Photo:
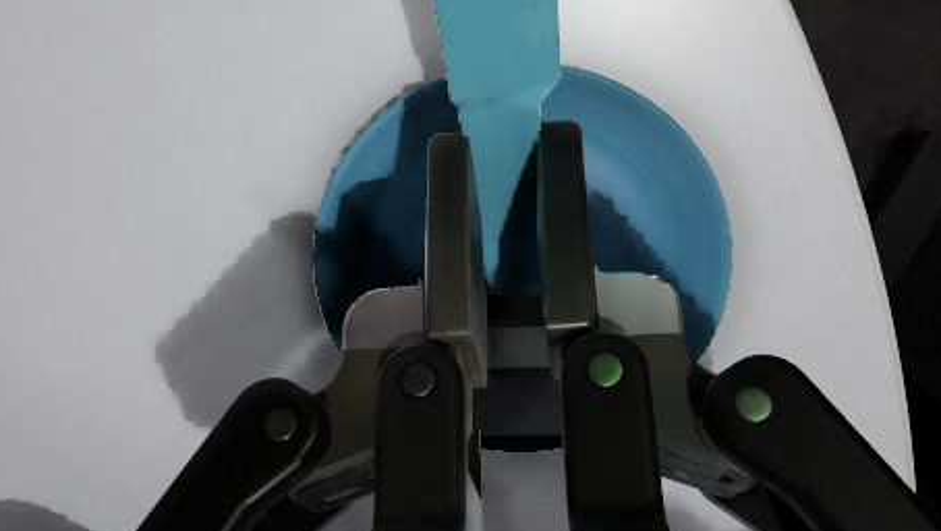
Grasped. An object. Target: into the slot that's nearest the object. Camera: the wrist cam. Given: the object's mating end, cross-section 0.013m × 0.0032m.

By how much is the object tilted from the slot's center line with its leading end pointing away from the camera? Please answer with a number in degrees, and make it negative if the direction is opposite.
3.8
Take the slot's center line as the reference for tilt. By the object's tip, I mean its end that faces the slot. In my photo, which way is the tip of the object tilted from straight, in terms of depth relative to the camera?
Away from the camera
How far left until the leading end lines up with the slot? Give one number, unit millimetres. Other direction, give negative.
0.5
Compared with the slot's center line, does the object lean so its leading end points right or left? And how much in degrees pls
left, 0.2°
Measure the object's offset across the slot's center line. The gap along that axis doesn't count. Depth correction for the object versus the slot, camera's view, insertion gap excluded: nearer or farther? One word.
farther
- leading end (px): (521, 291)
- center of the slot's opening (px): (521, 309)
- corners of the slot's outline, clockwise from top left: (478, 294), (564, 291), (565, 325), (477, 328)
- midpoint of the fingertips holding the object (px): (510, 162)
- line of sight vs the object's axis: 33.1°
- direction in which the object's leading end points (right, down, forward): [0.13, 0.55, 0.82]
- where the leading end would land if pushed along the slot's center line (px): (525, 321)
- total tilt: 3.8°
